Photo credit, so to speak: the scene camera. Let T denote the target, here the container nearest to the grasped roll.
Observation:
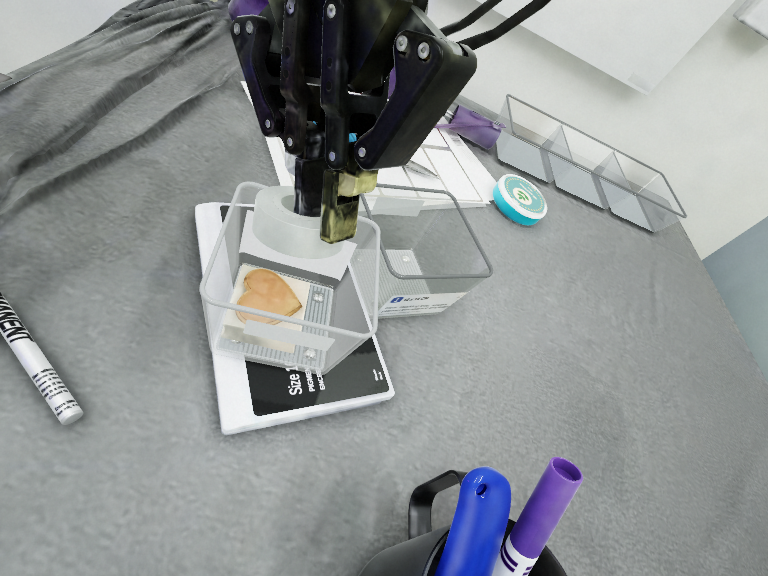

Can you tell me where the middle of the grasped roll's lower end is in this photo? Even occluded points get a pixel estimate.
(299, 234)
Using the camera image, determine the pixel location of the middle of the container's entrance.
(304, 253)
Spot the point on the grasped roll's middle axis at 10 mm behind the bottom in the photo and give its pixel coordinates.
(302, 219)
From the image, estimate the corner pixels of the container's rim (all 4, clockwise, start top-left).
(243, 180), (378, 223), (374, 336), (200, 295)
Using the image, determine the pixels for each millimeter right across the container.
1.7
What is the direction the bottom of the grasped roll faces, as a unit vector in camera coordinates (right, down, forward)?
[-0.28, 0.80, 0.52]
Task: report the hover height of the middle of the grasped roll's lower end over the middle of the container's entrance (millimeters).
12 mm
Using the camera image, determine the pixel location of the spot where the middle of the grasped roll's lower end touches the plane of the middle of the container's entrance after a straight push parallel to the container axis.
(294, 247)
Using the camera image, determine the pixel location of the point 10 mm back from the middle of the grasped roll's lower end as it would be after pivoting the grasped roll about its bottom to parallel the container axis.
(303, 223)
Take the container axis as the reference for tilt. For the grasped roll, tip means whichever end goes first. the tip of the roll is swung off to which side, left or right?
right
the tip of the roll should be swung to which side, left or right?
left
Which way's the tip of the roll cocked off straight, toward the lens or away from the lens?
Toward
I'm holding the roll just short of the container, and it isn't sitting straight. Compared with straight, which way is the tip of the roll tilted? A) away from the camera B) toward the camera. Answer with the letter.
B
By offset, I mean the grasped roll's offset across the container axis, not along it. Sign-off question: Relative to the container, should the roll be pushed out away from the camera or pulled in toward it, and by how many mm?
In toward the camera, 2 mm
